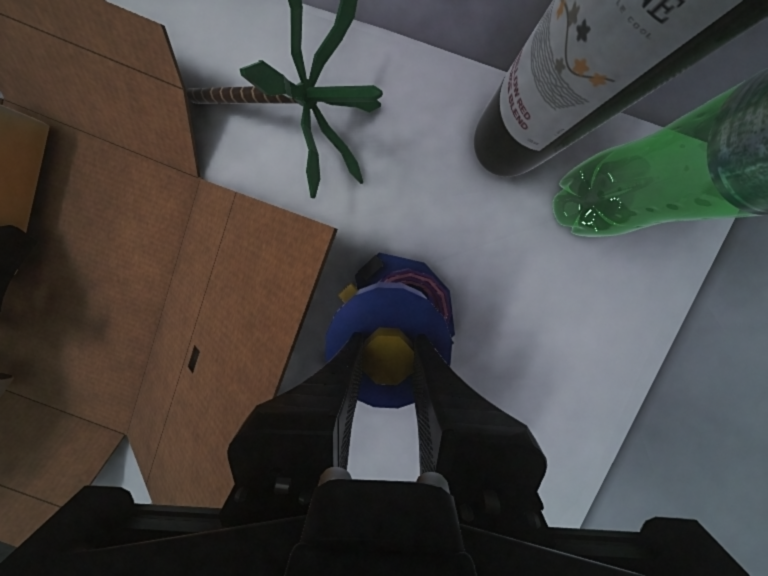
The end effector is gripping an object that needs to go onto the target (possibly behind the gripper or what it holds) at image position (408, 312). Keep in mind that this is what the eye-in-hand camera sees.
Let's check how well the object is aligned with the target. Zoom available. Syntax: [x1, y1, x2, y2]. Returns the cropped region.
[310, 230, 500, 420]
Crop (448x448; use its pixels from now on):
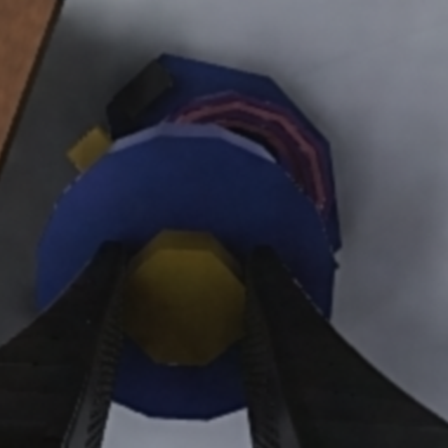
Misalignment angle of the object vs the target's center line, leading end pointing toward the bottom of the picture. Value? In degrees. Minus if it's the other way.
-1
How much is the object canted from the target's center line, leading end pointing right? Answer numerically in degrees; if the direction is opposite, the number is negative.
0
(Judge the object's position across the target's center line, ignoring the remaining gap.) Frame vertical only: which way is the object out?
Toward the bottom
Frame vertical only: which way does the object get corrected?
Toward the top
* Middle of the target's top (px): (231, 194)
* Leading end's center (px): (185, 245)
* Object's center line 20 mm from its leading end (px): (184, 273)
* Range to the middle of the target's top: 16.9 cm
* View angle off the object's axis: 19°
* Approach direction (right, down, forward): [0.02, -0.11, 0.99]
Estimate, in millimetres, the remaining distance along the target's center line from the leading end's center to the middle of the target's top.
Unclear from nearly end-on: about 5 to 23 mm. A look from the side would settle it.
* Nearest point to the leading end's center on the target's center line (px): (236, 206)
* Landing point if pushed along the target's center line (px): (185, 230)
